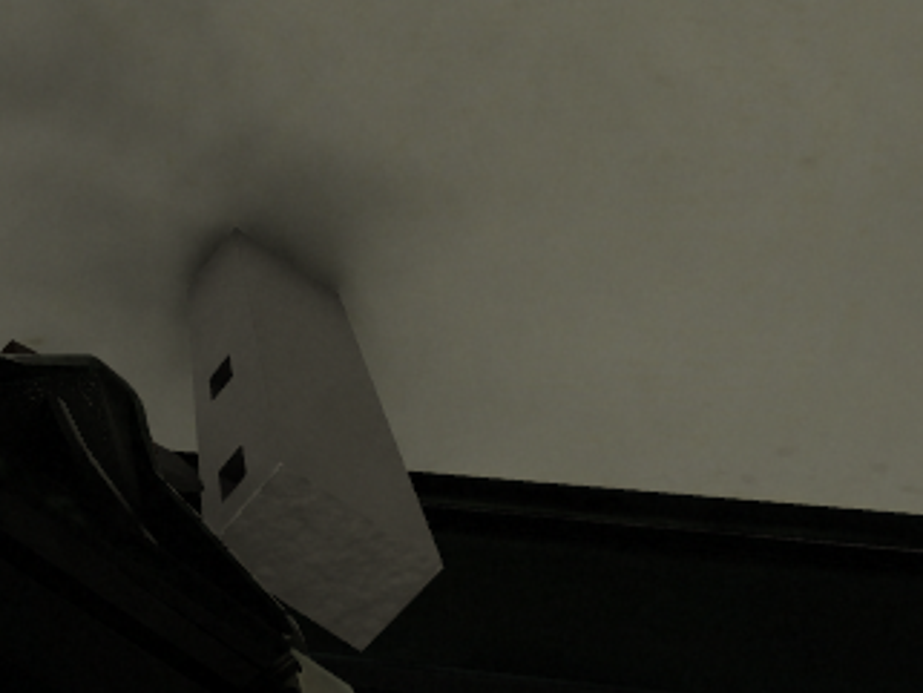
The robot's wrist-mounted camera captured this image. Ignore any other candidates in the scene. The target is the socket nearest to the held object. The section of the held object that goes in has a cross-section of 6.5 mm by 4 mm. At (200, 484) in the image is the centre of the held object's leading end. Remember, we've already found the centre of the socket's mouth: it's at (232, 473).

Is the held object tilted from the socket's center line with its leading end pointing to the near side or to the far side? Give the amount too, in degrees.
far side, 22 deg
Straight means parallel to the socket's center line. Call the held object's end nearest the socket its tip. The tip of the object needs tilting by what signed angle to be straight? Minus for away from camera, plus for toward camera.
+22°
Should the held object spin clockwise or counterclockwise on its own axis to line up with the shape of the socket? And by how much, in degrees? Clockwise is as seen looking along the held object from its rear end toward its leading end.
Hard to tell from this view: probably between 24 deg clockwise and 18 deg counterclockwise. I'd look again from closer, or from another side.
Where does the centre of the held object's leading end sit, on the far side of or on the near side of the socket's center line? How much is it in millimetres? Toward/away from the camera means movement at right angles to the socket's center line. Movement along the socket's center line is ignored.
near side, 1.1 mm
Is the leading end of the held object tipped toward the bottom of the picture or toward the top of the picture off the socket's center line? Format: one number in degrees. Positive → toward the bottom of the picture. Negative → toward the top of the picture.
-5
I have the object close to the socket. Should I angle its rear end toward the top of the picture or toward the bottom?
Top
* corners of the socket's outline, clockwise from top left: (242, 443), (246, 475), (221, 504), (218, 471)
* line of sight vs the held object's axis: 47 deg
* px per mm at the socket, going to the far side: 1.9
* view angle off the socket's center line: 68 deg
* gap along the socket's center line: 5.1 mm
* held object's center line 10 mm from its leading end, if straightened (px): (160, 458)
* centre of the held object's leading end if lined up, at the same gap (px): (211, 460)
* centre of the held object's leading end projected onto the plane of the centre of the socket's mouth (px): (221, 497)
